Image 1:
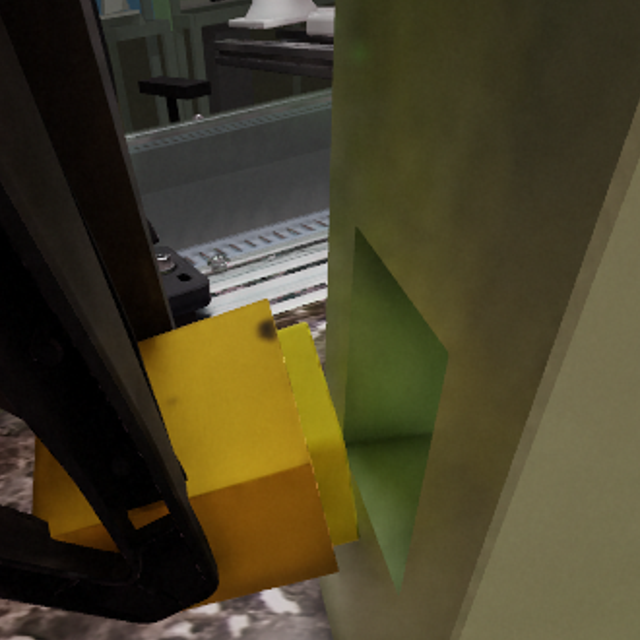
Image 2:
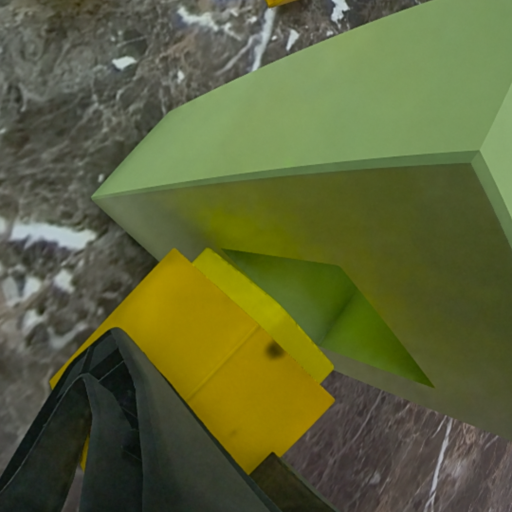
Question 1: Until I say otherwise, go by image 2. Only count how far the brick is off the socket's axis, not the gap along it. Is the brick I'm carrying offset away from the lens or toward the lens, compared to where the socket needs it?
It's offset away from the lens.

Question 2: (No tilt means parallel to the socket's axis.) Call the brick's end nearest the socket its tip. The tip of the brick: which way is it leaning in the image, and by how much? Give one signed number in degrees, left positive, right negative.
-7.6°

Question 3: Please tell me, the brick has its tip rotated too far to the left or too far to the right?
Too far to the right.

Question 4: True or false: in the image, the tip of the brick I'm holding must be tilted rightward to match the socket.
False

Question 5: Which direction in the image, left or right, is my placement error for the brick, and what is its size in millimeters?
Left, 9.7 mm

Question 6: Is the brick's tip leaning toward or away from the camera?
It's leaning toward the camera.
